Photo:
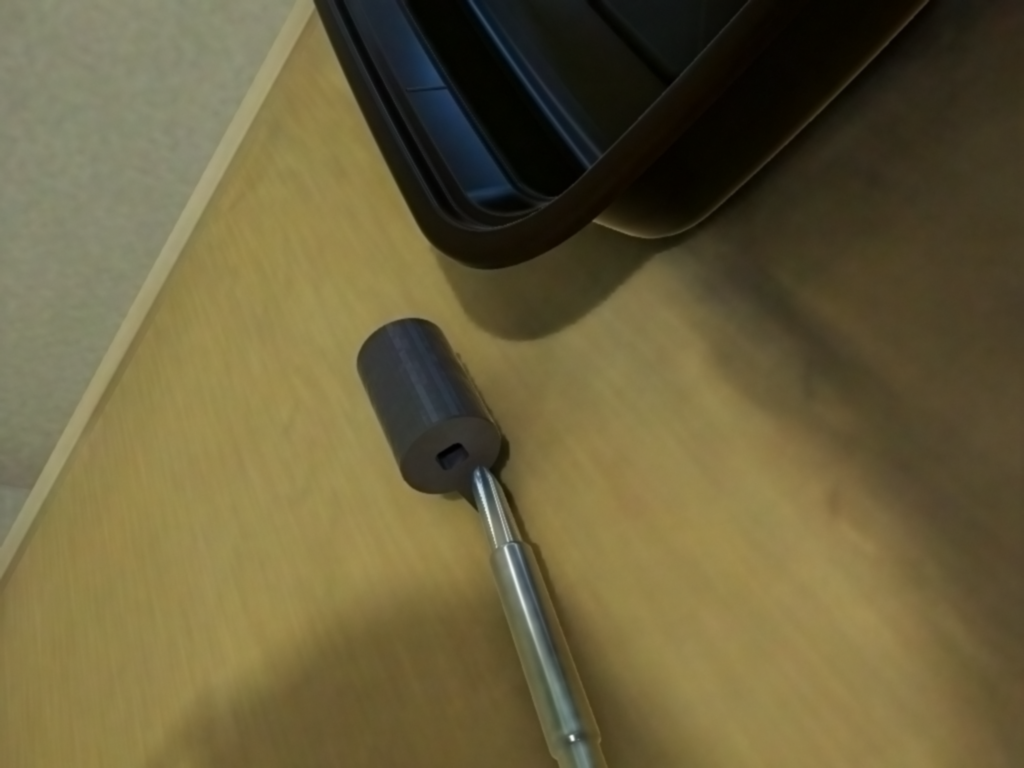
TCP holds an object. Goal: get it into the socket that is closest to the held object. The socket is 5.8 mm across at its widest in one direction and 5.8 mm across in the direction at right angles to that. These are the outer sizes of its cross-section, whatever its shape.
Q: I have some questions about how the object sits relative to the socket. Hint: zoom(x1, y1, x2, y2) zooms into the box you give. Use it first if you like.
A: zoom(350, 390, 560, 600)
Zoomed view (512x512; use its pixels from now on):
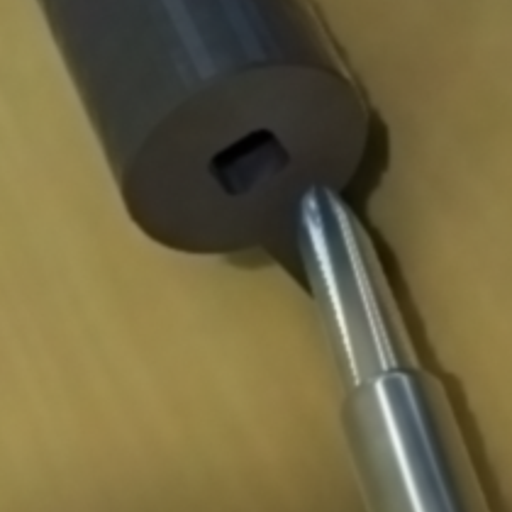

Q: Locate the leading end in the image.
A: [314, 185]

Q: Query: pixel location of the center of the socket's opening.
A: [249, 162]

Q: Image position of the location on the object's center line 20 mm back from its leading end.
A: [383, 384]

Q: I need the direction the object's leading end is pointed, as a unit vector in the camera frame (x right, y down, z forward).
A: [-0.27, -0.65, 0.71]

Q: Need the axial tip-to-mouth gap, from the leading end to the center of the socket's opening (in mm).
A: 3

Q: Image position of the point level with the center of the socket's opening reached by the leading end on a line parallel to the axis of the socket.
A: [303, 163]

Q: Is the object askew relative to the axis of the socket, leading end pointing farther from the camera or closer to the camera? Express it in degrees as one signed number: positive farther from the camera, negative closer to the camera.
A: 2.1

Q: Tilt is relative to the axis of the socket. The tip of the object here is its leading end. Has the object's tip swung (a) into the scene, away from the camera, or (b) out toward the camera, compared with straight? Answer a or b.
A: a

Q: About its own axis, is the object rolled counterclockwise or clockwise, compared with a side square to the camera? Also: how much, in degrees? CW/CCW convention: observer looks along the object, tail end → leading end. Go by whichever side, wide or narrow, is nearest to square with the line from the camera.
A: 14.2° counterclockwise

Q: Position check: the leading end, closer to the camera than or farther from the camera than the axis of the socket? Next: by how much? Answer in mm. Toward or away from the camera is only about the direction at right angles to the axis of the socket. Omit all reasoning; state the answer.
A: 3 mm farther

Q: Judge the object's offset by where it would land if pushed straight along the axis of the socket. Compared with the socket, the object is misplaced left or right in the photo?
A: Right

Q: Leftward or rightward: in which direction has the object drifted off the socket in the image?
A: Rightward

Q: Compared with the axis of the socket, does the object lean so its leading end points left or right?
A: Right

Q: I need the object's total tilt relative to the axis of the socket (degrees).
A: 6.6
